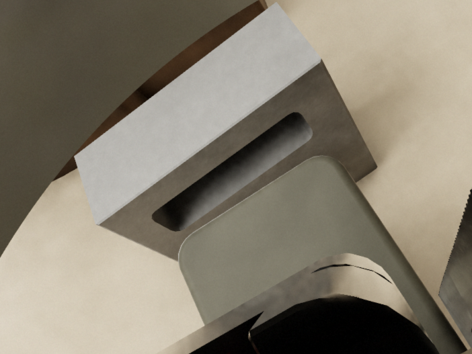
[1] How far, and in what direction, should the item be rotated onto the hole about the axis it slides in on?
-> 3.5 degrees counterclockwise

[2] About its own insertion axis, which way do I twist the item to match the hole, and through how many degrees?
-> Counterclockwise, through 3.5 degrees.

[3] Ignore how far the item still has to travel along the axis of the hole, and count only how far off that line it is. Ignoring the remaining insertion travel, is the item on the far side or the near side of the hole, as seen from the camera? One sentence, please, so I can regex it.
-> It is on the near side.

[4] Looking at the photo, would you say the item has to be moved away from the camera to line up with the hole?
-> Yes

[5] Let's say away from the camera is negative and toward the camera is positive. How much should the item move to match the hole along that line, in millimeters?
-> -7.1 mm

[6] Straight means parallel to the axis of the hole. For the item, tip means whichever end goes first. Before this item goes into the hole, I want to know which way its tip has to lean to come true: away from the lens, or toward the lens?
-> Away from the lens
